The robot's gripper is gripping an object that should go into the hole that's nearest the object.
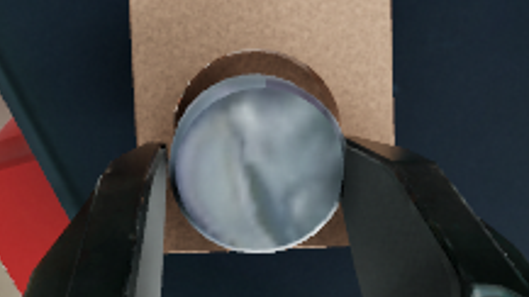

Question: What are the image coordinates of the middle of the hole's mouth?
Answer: (256, 134)
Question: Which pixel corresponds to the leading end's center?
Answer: (253, 153)
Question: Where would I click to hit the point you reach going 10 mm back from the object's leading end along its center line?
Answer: (257, 166)
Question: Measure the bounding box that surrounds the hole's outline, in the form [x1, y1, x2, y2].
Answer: [172, 49, 341, 217]
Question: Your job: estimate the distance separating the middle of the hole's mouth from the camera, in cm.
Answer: 11.6 cm
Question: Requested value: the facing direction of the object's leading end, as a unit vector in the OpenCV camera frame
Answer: [0.00, -0.17, 0.99]
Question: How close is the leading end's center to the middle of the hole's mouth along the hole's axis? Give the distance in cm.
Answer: Can't tell exactly from nearly end-on: about 0.00 to 1.30 cm. A side view would help.
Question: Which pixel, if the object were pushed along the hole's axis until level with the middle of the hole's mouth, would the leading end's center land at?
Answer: (250, 151)
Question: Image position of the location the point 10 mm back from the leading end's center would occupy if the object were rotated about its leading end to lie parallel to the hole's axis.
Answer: (258, 160)
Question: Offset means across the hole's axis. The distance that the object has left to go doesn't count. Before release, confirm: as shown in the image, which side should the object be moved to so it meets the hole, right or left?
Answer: Right
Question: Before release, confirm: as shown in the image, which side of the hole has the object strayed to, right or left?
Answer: Left
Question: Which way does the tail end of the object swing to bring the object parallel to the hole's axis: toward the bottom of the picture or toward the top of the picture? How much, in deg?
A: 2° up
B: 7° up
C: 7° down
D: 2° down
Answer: B
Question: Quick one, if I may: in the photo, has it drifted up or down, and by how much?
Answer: Down, 4.1 mm
